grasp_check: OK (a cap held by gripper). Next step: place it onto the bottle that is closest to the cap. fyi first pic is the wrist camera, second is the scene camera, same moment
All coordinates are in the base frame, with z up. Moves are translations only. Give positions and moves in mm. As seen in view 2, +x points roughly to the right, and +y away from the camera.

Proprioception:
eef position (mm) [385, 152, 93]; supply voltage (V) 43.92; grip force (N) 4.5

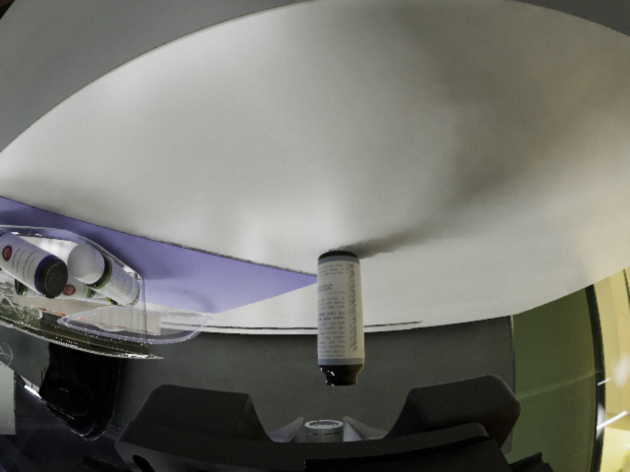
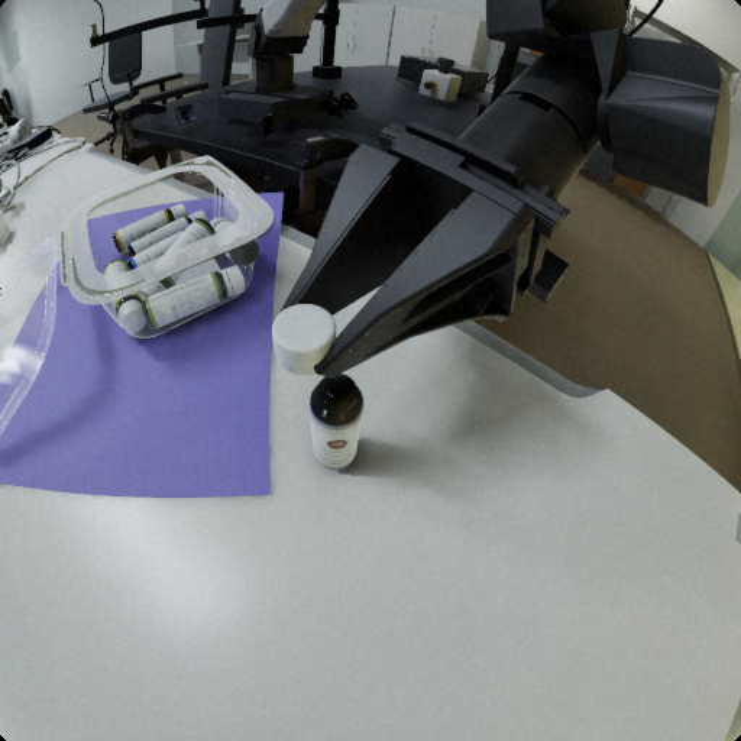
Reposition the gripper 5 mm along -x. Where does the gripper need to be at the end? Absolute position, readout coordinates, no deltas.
[380, 152, 93]

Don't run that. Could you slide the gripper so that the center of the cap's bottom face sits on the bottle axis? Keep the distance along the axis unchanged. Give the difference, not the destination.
[12, -1, 0]
